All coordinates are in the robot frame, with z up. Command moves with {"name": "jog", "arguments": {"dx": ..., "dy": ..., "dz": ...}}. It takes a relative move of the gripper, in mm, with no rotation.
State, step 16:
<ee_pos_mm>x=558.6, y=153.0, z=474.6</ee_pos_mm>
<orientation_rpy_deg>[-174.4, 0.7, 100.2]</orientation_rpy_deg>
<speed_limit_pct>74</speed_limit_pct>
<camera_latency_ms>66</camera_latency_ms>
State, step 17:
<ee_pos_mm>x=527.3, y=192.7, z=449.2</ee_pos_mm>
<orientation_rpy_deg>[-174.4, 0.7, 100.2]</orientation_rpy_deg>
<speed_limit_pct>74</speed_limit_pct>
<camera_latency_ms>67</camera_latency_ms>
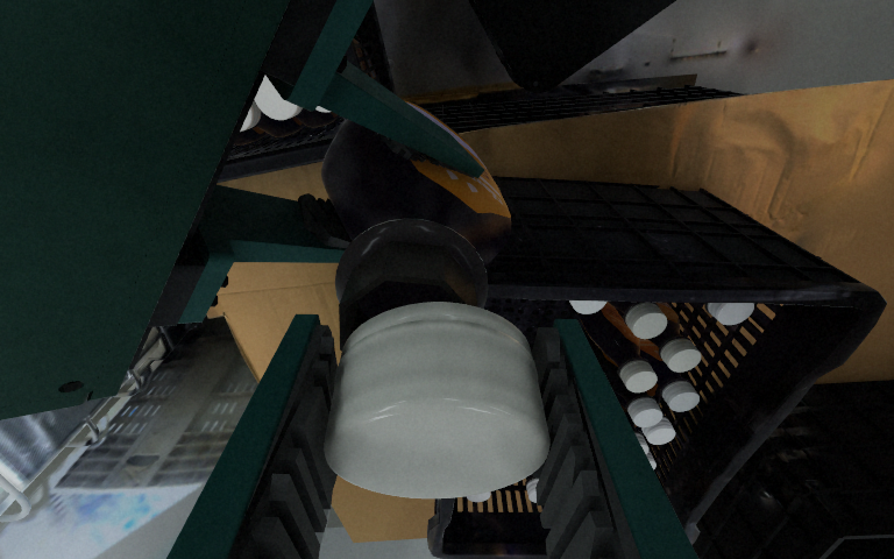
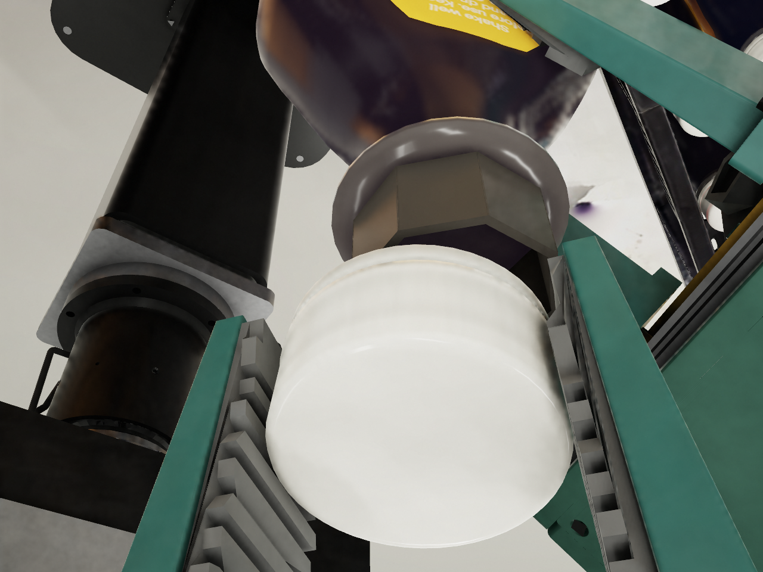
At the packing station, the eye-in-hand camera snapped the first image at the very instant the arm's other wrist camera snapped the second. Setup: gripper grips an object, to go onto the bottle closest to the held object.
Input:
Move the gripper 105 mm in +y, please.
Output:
{"name": "jog", "arguments": {"dx": 0.0, "dy": 105.0, "dz": 0.0}}
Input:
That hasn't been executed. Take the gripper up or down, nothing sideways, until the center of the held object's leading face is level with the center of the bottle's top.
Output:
{"name": "jog", "arguments": {"dx": 0.0, "dy": 0.0, "dz": -8.9}}
